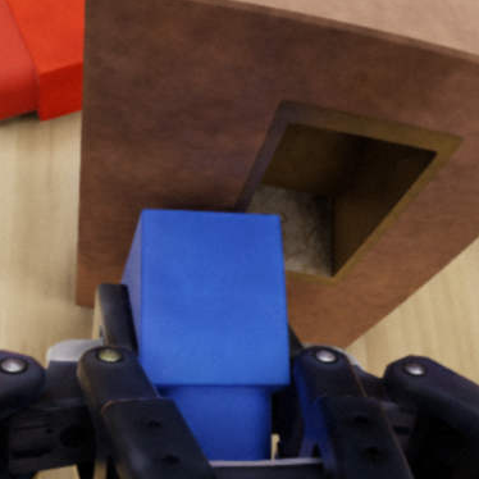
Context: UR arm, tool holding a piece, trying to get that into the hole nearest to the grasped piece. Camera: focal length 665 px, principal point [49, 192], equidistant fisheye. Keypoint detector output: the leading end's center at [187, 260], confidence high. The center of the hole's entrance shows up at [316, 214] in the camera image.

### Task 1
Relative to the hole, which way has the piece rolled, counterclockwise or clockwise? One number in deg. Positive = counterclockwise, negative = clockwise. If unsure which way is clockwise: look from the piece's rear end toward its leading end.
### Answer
-1

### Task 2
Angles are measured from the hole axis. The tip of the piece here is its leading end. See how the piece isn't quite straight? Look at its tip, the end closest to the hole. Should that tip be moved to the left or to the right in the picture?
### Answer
Right

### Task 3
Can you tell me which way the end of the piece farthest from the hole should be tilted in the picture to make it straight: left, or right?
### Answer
Left

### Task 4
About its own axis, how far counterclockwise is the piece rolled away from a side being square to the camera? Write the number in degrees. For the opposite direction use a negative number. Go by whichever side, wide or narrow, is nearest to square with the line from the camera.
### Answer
-11

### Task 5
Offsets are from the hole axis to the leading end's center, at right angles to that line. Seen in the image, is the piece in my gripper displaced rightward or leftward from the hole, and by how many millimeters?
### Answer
Leftward, 31 mm

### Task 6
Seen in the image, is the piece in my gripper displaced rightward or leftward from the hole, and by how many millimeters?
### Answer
Leftward, 31 mm

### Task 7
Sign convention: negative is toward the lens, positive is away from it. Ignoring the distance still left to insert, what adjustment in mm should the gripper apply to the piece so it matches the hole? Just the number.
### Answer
-20

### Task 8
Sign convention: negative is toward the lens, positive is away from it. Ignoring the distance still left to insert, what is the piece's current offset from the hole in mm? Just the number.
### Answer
20

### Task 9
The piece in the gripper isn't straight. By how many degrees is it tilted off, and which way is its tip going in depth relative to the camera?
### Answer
6°, tip toward the camera

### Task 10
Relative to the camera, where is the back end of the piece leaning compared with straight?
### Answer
Away from the camera
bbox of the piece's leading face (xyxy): [117, 207, 281, 296]
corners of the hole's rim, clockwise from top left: [288, 121], [439, 151], [332, 277], [221, 259]
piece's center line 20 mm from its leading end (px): [188, 335]
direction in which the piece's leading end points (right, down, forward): [0.06, -0.90, 0.43]
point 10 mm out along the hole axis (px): [315, 253]
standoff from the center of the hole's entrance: 5 mm
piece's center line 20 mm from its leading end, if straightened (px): [177, 332]
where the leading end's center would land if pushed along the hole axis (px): [189, 244]
